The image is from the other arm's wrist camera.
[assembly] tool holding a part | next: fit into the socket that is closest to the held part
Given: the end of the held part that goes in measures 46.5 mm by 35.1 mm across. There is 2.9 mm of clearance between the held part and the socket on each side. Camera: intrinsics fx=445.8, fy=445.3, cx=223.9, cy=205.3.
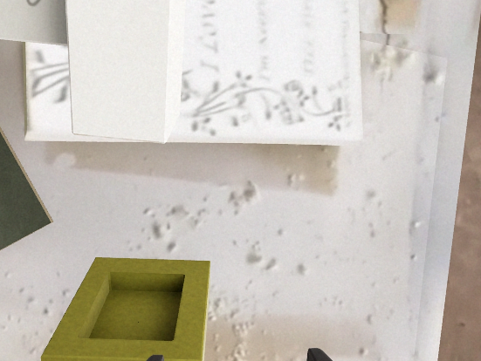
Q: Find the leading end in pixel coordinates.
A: (131, 124)
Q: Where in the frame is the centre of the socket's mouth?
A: (137, 302)
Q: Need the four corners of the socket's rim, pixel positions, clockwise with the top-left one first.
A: (108, 271), (185, 274), (173, 341), (76, 338)
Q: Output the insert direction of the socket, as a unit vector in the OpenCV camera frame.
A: [-0.03, 0.92, 0.40]
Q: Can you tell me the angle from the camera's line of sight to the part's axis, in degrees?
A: 75 degrees
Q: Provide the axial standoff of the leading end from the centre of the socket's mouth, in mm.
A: 84 mm
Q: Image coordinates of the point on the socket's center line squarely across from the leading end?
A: (126, 128)
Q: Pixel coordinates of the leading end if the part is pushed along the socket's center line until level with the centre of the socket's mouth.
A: (141, 293)
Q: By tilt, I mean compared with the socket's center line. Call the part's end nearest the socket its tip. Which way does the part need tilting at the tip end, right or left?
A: Right
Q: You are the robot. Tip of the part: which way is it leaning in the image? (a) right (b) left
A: b
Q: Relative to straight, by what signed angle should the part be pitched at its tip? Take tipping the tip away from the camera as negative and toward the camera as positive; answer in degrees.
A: +2°
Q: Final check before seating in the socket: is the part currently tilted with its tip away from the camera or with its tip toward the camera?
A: It is tilted with its tip 2° away from the camera.
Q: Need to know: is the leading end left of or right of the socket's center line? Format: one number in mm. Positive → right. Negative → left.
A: 2
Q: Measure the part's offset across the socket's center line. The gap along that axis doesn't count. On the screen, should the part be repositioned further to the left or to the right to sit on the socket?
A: It should be repositioned further to the left.
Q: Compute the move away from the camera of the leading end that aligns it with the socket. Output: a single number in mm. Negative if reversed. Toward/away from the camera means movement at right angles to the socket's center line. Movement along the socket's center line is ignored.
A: -8
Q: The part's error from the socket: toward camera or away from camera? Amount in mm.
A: Away from camera, 8 mm.
